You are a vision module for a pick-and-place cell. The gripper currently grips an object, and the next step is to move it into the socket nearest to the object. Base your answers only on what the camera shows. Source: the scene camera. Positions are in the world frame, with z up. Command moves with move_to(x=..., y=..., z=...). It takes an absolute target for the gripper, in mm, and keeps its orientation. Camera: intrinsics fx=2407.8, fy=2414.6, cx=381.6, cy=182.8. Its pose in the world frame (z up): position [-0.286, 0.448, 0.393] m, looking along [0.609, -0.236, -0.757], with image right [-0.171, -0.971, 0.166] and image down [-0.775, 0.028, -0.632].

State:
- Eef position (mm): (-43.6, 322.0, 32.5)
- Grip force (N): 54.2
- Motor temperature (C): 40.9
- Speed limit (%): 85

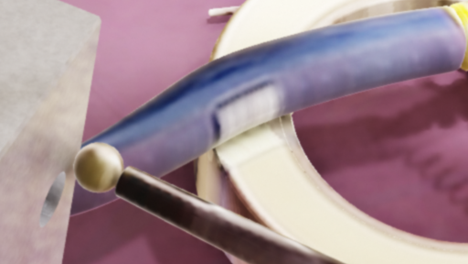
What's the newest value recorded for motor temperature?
40.9 C
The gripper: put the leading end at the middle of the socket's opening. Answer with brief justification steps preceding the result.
Now at (-43.6, 322.0, 32.5)
Move by (-8.5, 5.1, -2.0)
x: -43.6 - 8.5 = -52.1
y: 322.0 + 5.1 = 327.1
z: 32.5 - 2.0 = 30.5
Answer: move_to(x=-52.1, y=327.1, z=30.5)
